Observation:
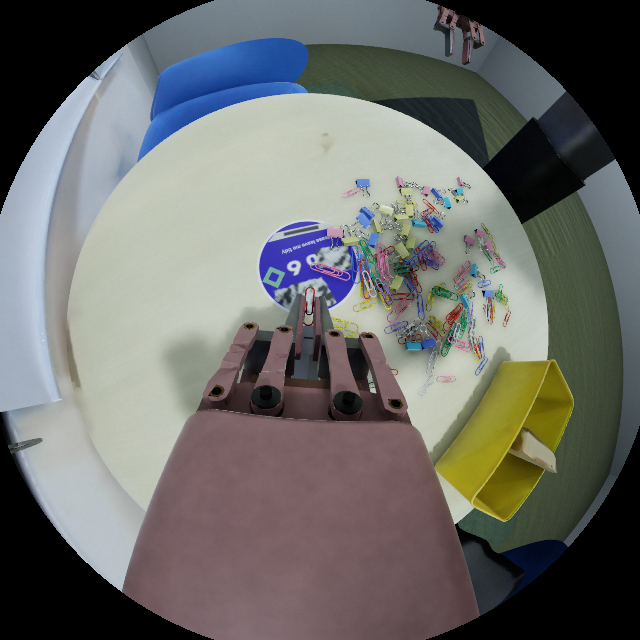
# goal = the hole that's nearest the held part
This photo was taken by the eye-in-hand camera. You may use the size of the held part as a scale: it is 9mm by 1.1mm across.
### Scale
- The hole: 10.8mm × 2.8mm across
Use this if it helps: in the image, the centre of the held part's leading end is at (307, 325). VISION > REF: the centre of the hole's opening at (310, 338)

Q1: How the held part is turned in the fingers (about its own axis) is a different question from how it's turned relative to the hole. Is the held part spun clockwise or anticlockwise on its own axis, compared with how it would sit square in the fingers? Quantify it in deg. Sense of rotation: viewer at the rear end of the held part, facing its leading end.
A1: Hard to tell from this view: somewhere between 3° clockwise and 38° anticlockwise. I'd look again from closer, or from another side.

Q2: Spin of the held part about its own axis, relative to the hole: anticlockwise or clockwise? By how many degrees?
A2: Unclear from this view: probably between 14° clockwise and 28° anticlockwise. I'd look again from closer, or from another side.

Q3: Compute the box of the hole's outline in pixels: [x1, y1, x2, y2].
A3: [303, 336, 316, 339]

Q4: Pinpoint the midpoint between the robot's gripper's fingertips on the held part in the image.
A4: (309, 308)

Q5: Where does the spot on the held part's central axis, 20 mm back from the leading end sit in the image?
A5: (310, 303)

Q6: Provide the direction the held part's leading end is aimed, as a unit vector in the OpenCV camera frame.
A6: [-0.10, 0.89, 0.45]

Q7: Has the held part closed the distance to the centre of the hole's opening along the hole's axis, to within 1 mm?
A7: No

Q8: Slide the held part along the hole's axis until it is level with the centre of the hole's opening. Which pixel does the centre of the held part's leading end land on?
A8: (306, 336)

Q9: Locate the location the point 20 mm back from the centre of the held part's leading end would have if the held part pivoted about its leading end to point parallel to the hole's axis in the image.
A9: (310, 303)
